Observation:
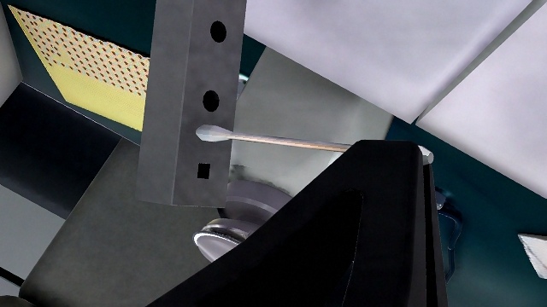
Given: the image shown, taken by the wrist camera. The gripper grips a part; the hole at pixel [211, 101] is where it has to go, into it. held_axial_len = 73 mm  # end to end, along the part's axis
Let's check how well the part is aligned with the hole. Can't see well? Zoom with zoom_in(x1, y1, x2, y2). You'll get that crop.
zoom_in(160, 50, 310, 200)
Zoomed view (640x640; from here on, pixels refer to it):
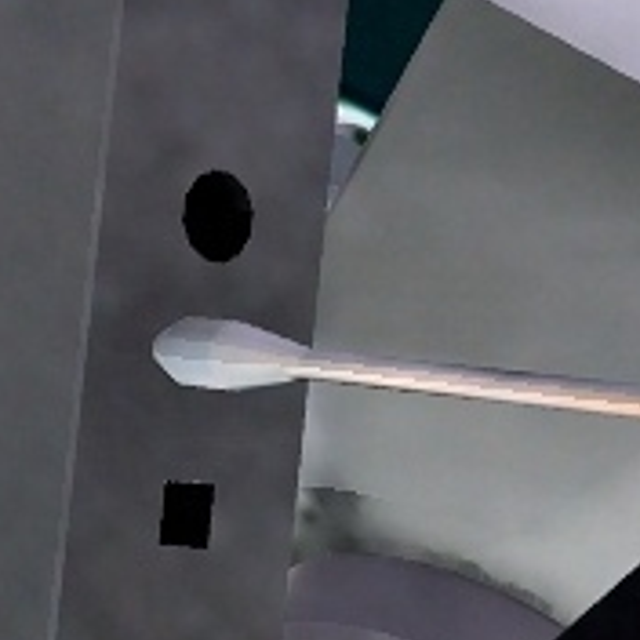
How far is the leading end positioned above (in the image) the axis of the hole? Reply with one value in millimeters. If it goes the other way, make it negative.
-8.7
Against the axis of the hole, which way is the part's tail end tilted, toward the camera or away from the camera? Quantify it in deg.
Toward, 1.9°
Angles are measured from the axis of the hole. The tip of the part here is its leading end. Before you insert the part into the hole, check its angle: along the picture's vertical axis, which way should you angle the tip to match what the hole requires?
Down
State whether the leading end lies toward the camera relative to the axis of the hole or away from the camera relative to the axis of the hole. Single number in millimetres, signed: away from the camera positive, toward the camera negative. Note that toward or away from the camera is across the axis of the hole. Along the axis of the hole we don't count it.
-6.0
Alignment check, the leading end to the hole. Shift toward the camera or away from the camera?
Away
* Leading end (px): (165, 348)
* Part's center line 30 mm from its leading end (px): (493, 385)
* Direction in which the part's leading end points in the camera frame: [-0.71, -0.09, 0.70]
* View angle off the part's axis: 39.0°
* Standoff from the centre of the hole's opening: 1.7 mm
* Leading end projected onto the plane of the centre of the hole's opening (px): (149, 347)
